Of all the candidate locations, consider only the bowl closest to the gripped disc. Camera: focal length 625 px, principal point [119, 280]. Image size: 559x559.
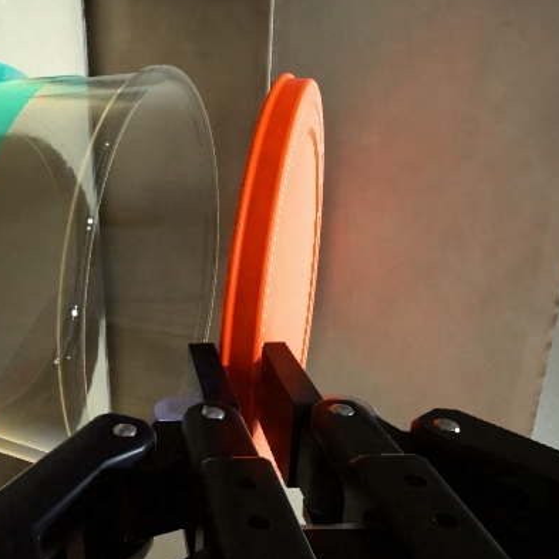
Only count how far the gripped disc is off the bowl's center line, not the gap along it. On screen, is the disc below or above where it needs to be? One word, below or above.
below

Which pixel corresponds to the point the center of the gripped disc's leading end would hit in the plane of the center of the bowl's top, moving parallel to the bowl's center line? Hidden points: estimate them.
[183, 291]

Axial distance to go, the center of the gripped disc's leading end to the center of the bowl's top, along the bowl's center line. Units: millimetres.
33 mm

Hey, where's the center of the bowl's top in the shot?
[169, 283]

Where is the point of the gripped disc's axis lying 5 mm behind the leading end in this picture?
[283, 302]

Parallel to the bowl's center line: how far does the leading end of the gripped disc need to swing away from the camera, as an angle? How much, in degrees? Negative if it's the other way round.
0

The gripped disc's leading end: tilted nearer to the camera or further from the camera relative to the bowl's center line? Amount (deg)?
0°

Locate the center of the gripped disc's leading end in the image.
[269, 300]

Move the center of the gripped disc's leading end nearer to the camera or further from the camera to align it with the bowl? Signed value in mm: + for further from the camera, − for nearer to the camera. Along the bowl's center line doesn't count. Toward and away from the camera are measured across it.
-20

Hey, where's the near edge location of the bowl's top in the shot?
[82, 272]
